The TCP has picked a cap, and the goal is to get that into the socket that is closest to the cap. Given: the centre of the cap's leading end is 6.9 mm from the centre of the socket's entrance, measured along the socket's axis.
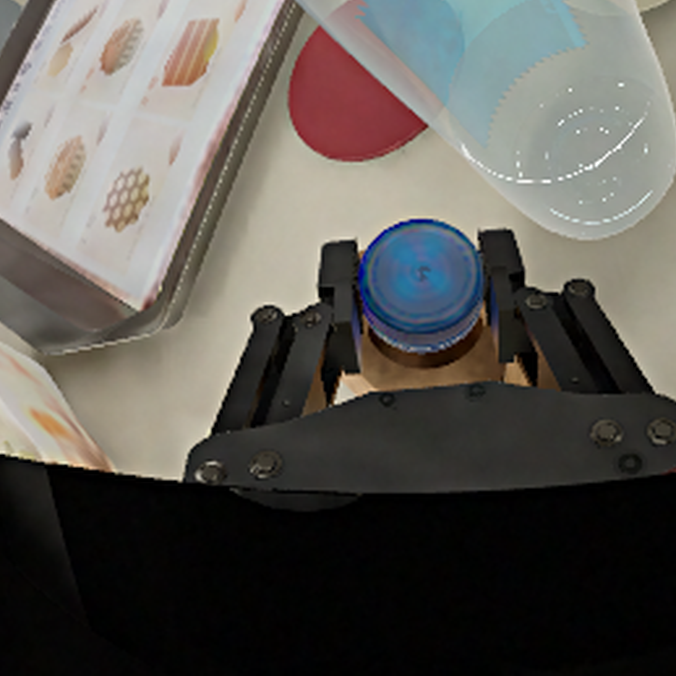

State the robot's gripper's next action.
Swing the cap's rear end 6° away from the camera, pivoting on its leading end. Move the cap 1.8 mm toward the camera. Then push it straight in.
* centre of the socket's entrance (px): x=424, y=313
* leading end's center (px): x=422, y=296
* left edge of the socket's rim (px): x=364, y=317
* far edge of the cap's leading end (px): x=418, y=243
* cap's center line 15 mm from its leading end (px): x=421, y=275
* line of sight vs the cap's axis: 21°
